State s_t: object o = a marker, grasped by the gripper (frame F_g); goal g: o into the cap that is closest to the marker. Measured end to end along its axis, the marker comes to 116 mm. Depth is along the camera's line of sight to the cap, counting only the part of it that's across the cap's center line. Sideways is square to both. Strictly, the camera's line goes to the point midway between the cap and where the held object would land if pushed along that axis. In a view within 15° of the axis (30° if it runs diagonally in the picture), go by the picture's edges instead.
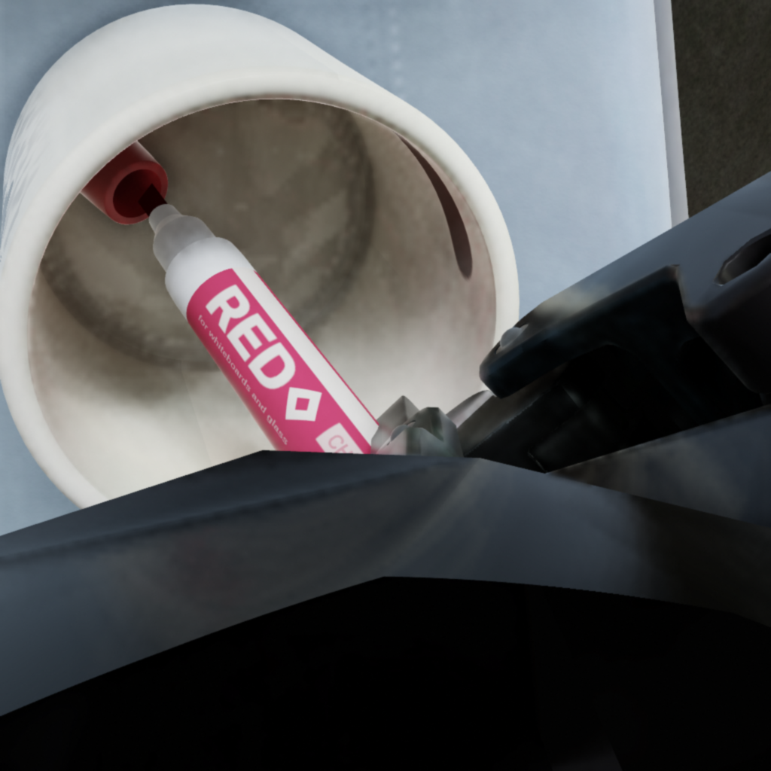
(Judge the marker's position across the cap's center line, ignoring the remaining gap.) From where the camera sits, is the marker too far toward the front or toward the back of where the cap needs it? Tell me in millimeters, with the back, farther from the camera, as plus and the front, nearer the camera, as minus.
-11 mm
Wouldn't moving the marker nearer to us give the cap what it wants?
No
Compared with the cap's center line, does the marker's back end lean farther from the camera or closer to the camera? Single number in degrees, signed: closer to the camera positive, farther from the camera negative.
2
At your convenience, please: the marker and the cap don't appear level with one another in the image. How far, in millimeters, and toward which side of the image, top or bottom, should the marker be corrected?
Toward the bottom, 2 mm
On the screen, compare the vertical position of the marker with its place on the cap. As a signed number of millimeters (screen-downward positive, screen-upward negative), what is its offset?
-2 mm
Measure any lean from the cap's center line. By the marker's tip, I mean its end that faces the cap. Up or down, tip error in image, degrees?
Up 8°
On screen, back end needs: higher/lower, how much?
Higher, 8°
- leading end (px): (148, 193)
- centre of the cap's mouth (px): (137, 193)
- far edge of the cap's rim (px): (152, 207)
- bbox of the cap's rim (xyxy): [113, 169, 161, 217]
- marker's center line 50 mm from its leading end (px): (269, 354)
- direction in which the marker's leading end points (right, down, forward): [-0.56, -0.68, 0.47]
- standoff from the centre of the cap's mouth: 13 mm
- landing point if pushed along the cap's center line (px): (114, 161)
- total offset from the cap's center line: 11 mm
